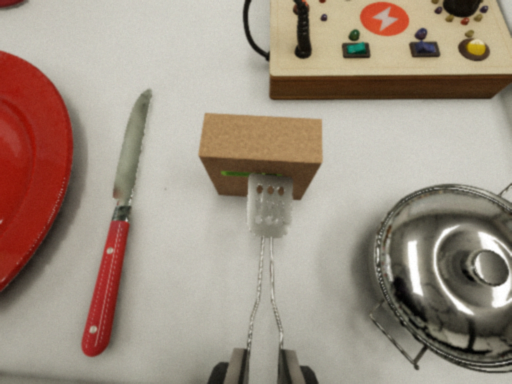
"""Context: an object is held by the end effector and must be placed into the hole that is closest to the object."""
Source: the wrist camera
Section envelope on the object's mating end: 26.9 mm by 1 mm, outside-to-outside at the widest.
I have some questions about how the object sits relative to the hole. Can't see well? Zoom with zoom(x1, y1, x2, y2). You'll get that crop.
zoom(160, 140, 390, 370)
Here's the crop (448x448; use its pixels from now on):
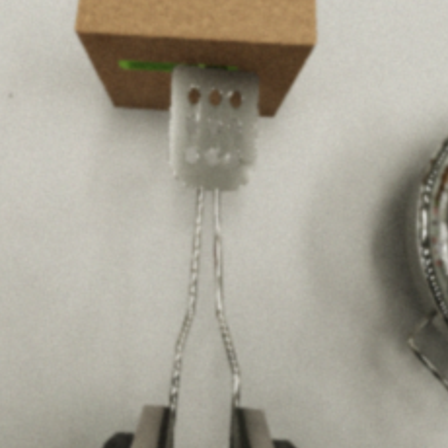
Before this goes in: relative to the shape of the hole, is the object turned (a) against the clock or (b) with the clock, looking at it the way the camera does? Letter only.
b
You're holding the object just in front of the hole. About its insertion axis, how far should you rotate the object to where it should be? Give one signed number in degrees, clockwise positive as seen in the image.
-8°
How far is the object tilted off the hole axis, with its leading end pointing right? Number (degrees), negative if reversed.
0
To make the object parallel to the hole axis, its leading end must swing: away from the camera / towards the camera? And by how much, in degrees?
1° towards
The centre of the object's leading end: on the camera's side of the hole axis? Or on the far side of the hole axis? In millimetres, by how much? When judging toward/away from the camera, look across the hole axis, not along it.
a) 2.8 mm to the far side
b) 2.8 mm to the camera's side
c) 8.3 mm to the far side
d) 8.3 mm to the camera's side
b
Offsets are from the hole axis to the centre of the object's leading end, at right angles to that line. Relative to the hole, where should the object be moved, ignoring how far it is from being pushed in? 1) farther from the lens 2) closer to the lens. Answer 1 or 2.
1
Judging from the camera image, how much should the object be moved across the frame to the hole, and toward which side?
11.8 mm toward the left
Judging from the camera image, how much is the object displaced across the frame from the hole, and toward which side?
11.8 mm toward the right
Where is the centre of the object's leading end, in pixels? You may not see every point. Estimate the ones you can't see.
(216, 68)
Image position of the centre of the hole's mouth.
(178, 67)
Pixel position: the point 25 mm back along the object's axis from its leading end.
(212, 148)
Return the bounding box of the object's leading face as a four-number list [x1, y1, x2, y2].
[173, 63, 258, 73]
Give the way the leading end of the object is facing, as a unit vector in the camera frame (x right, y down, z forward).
[0.06, -0.94, 0.32]
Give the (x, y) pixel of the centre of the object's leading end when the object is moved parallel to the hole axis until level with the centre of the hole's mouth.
(216, 66)
